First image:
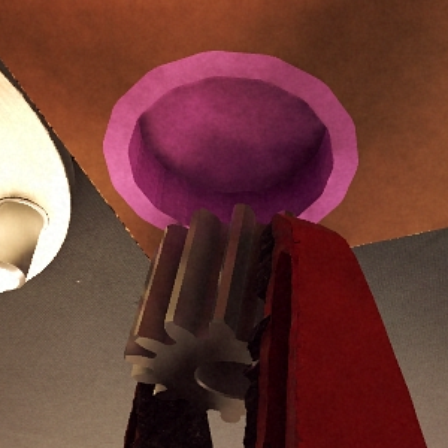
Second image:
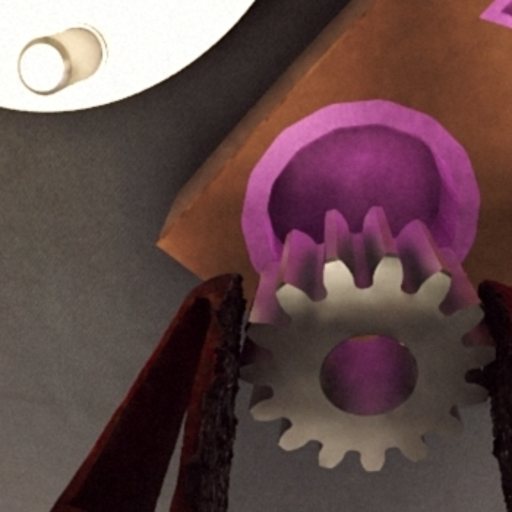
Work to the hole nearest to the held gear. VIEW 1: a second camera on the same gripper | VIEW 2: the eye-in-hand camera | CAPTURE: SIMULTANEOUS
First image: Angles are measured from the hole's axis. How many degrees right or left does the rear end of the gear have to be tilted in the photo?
7° right.
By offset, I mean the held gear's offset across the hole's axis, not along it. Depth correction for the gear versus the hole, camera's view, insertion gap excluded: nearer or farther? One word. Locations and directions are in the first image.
nearer
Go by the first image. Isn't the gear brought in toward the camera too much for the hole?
No
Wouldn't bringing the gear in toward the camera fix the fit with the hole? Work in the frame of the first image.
Yes
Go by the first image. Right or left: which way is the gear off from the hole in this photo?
It's off to the right.
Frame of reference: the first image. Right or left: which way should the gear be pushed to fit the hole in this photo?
It should be pushed to the left.
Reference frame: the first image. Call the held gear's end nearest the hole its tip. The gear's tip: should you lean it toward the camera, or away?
away
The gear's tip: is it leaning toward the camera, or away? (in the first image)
toward
